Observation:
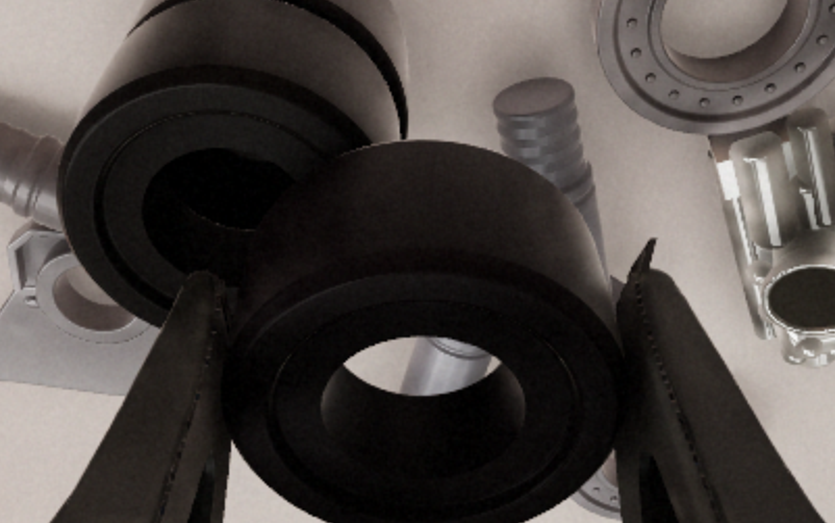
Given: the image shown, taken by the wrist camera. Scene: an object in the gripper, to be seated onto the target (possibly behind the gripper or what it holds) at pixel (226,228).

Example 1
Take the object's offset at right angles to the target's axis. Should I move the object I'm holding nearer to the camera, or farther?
I should move it nearer.
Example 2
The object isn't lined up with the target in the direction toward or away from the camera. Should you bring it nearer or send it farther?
Nearer
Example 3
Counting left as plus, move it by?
25.6 mm
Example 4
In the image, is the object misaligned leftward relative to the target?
No
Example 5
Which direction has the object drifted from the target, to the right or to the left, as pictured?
It has drifted to the right.
